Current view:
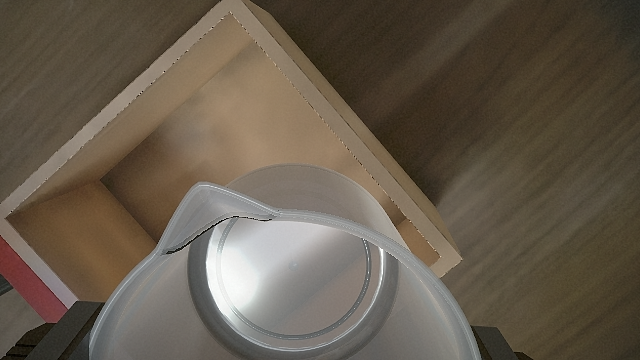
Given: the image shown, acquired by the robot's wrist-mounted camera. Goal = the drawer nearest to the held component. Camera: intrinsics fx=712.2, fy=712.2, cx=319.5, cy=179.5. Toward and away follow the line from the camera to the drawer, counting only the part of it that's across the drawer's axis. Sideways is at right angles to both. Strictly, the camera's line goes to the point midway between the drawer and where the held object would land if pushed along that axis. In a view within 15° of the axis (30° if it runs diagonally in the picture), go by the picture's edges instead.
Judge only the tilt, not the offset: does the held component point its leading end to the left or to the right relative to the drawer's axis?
left
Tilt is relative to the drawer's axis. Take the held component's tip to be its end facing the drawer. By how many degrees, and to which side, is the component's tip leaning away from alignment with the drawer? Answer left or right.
4 degrees, left
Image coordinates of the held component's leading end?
(293, 265)
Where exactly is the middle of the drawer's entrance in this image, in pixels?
(219, 237)
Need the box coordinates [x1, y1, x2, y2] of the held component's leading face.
[199, 172, 387, 354]
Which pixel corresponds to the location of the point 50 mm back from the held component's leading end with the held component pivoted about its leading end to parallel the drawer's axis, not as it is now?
(274, 318)
